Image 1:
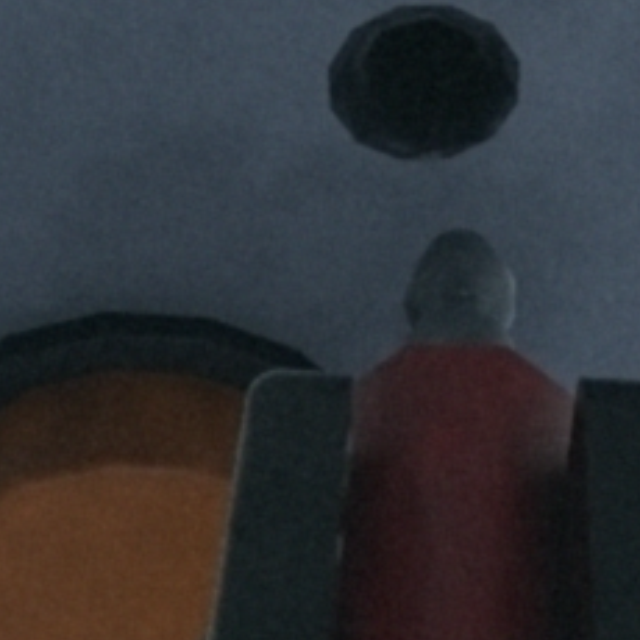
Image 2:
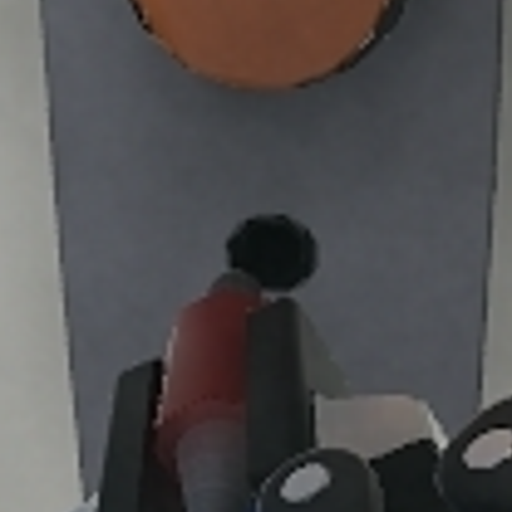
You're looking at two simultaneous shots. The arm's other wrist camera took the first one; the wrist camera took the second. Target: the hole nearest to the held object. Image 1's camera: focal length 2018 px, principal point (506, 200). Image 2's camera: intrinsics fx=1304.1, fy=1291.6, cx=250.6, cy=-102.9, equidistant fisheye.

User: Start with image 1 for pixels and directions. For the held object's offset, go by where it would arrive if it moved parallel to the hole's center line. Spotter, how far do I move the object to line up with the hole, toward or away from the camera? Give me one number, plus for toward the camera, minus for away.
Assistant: +4.8 mm
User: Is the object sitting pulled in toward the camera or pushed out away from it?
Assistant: Pushed out away from the camera, 4.8 mm.
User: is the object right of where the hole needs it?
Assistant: yes
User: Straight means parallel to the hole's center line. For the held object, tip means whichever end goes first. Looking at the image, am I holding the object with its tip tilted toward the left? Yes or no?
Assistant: No
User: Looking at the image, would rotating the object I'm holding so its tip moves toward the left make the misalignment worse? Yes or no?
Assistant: No
